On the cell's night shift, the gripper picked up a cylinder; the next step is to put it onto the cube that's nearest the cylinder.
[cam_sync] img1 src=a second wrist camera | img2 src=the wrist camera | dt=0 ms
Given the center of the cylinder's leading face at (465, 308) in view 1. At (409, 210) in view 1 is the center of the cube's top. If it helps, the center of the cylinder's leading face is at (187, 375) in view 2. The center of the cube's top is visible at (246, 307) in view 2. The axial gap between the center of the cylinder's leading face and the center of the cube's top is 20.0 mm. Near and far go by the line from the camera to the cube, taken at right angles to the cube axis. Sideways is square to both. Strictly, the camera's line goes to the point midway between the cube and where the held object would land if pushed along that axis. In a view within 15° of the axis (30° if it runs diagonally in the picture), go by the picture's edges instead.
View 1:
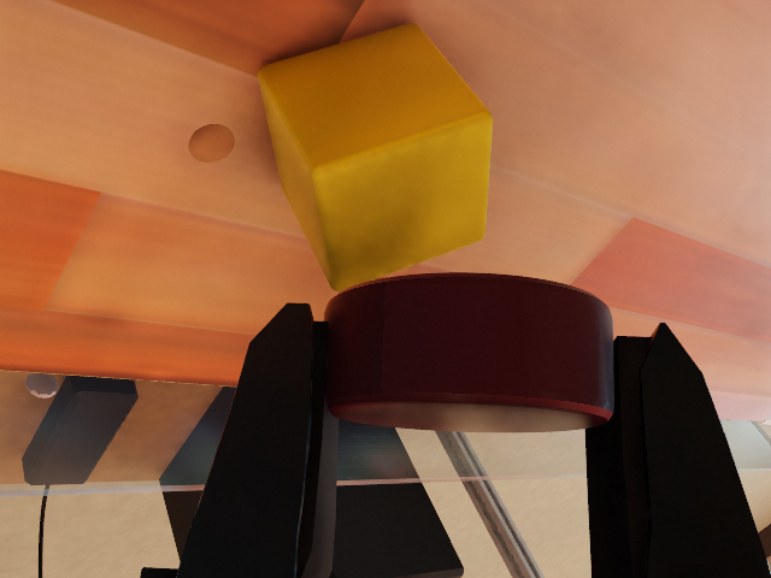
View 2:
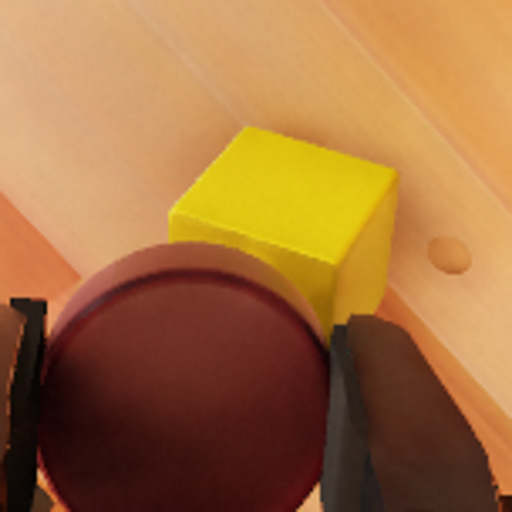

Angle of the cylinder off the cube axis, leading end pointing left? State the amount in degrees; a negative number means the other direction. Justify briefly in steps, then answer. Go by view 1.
Leading end at (465, 308)
10 mm back along its center line: (464, 374)
If it were straight, that would be at (497, 358)
The difference has a component of 36.8 px left
At about 6.93 px/mm, that's 36.8 / 6.93 = 5.3 mm
Its back end leans asin(5.3 / 10) = 32° that way, so its leading end points right
So: -32
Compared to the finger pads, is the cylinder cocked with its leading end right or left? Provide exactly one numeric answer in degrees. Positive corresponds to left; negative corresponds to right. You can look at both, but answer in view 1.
0
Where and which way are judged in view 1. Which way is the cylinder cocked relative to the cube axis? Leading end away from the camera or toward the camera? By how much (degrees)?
toward, 16 degrees
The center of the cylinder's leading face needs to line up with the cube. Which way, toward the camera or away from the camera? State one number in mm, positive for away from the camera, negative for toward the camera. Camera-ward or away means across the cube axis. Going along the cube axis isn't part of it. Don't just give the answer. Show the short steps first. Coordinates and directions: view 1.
View 1: leading end at (465, 308), cube at (409, 210)
View 2: leading end at (187, 375), cube at (246, 307)
Let g be the gap along the axis, d the offset away from view 1's camera, and s the offset to the right in view 1
s ≈ -0.8 mm
In view 1 it looks 16.8 mm out along the axis: 0.76 g + 0.65 d = 16.8
In view 2 it looks 13.0 mm out along the axis: 0.73 g - 0.49 d + 0.48 s = 13.0
Solving: g = 20.0 mm, d = 2.5 mm
So: -2.5
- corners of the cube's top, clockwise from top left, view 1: (314, 172), (495, 113), (486, 241), (334, 296)
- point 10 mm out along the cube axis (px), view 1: (436, 252)
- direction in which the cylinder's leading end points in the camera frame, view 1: [0.04, -0.96, 0.26]
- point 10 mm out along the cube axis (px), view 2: (218, 346)
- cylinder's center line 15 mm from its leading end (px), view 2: (187, 415)
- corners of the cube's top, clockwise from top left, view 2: (167, 210), (337, 266), (323, 401), (164, 344)
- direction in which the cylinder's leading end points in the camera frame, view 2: [-0.12, -0.13, 0.98]
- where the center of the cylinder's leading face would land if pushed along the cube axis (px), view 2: (246, 295)
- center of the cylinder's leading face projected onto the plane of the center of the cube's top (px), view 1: (411, 221)
